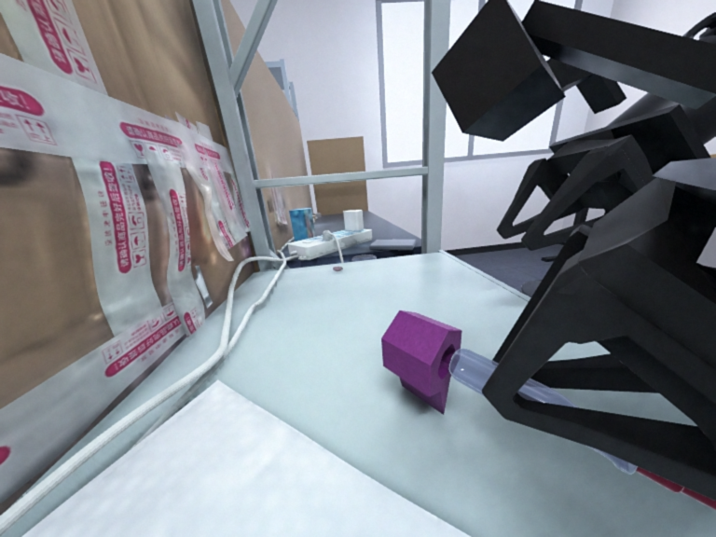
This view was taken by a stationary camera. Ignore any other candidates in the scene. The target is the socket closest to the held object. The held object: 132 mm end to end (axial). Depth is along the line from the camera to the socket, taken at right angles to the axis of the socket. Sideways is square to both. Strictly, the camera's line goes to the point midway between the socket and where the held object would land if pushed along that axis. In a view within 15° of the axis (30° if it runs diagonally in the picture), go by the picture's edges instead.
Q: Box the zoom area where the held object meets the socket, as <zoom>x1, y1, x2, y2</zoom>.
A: <zoom>410, 310, 550, 450</zoom>
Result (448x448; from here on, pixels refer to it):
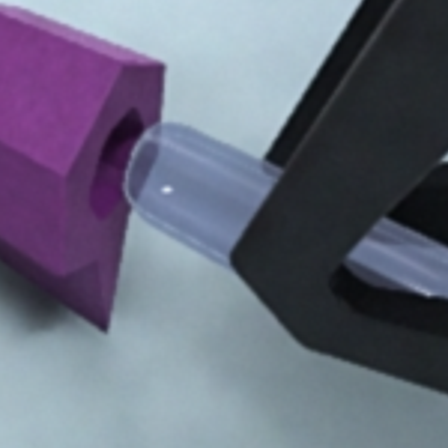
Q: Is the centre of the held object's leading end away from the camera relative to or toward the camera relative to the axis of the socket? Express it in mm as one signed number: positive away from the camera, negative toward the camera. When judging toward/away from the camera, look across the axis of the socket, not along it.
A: 4.9
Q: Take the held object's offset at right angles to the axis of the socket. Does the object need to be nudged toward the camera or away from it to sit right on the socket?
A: Toward it
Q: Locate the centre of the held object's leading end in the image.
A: x=136, y=158
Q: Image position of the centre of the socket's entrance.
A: x=117, y=163
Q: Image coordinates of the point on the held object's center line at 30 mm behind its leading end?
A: x=329, y=258
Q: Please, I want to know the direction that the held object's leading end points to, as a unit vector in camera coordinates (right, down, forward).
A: [-0.67, -0.21, 0.71]
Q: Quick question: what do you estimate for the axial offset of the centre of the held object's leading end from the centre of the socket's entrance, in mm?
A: 1.2 mm
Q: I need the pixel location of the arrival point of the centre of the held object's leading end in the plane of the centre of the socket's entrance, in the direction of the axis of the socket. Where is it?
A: x=130, y=155
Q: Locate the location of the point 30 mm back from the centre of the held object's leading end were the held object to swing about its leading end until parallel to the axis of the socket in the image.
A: x=330, y=254
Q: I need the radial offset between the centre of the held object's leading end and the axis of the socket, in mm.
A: 5.4 mm
